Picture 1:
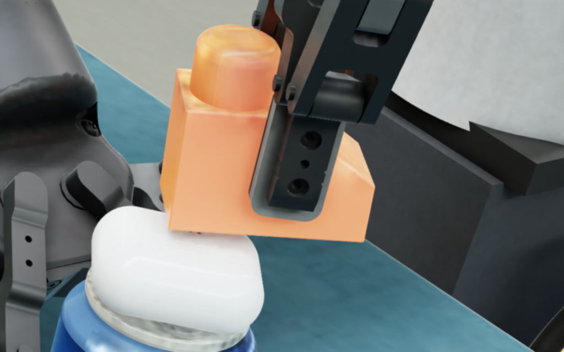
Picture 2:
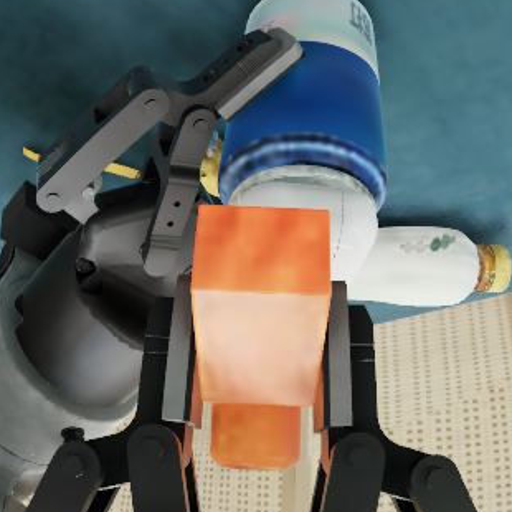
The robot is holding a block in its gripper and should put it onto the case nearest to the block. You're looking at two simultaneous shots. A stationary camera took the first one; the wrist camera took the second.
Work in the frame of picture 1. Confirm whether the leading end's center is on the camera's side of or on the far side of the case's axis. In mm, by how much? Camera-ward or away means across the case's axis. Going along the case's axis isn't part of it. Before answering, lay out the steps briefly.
Picture 1: leading end at (260, 213), case at (186, 239)
Picture 2: leading end at (263, 255), case at (300, 272)
Let g be the gap along the axis, d the offset away from picture 1's camera, and s the offset to the right in picture 1
s ≈ 19.6 mm
In picture 1 it looks 14.5 mm out along the axis: 0.89 g + 0.46 d - 0.01 s = 14.5
In picture 2 it looks -10.5 mm across the axis (right is positive): -0.94 d + 0.33 s = -10.5
Solving: g = 7.2 mm, d = 18.1 mm
Final answer: Far side, 18.1 mm

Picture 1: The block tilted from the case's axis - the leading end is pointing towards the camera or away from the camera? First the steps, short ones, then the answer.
If it were straight, the block would be seen about 64° from end-on
It's seen about 62° from end-on
Its tail end leans 64 - 62 = 2° towards the camera, so its leading end points away from the camera
Final answer: Away

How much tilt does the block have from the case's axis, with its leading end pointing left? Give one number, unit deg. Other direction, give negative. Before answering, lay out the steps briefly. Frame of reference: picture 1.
Leading end at (260, 213)
10 mm back along its center line: (265, 185)
If it were straight, that would be at (269, 185)
The difference has a component of 3.8 px left
At about 3.22 px/mm, that's 3.8 / 3.22 = 1.2 mm
Its tail end leans asin(1.2 / 10) = 7° that way, so its leading end points right
Final answer: -7

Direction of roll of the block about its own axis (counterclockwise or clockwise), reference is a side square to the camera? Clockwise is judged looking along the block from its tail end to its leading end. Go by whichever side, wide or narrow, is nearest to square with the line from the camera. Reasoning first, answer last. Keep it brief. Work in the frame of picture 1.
Across its leading end, its midline runs from (163, 206) to (355, 219)
Square to the camera, that would run from (164, 196) to (357, 230)
So it's rolled about 13° counterclockwise
Final answer: Counterclockwise

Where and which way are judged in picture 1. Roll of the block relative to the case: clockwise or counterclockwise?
Counterclockwise

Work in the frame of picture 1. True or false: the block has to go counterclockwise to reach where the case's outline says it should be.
False.

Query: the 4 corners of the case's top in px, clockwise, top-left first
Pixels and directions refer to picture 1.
(119, 199), (246, 226), (254, 280), (121, 253)

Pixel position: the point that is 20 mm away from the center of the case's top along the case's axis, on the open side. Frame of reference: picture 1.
(203, 183)

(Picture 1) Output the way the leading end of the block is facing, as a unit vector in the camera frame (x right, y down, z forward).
[-0.16, 0.88, 0.46]

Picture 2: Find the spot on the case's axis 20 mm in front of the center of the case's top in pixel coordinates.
(299, 329)

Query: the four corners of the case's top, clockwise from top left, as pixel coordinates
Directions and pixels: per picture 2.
(253, 236), (366, 246), (337, 299), (246, 293)

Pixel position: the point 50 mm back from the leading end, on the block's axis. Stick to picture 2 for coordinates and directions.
(256, 438)

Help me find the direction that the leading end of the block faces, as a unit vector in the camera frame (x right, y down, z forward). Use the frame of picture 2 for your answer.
[0.02, -0.92, 0.38]

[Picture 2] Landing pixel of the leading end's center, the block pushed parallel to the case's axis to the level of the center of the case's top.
(264, 233)

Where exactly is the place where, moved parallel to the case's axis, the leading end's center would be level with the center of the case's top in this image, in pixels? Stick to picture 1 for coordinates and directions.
(254, 233)
